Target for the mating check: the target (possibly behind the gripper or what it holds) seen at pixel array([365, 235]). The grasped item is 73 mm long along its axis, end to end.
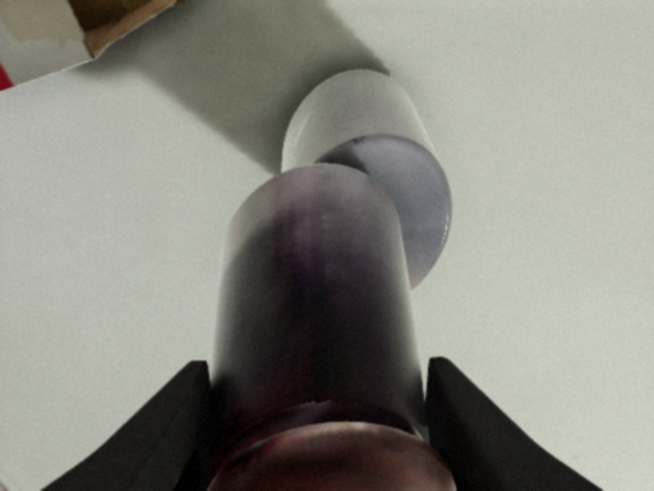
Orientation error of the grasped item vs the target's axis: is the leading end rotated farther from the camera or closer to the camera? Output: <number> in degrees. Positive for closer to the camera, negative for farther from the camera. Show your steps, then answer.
If it were straight, the grasped item would be seen about 33° from end-on
It's seen about 38° from end-on
Its tail end leans 38 - 33 = 5° farther from the camera, so its leading end points closer to the camera
So: 5

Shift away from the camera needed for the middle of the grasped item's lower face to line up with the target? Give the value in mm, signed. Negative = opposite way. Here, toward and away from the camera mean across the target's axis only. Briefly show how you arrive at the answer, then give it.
Leading end at (309, 257), target at (365, 235)
Gap along the axis ≈ 4.1 mm
Pushed straight on, it lands at (309, 247)
Its miss has a component of 6.3 px farther from the camera
Scale that way ≈ 3.68 px/mm
Offset = 6.3 / 3.68 = 1.7 mm
So: -1.7
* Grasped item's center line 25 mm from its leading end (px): (312, 335)
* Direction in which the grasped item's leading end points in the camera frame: [-0.04, -0.60, 0.80]
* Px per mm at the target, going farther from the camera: 3.7
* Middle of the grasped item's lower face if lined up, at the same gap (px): (366, 244)
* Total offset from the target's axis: 13.2 mm
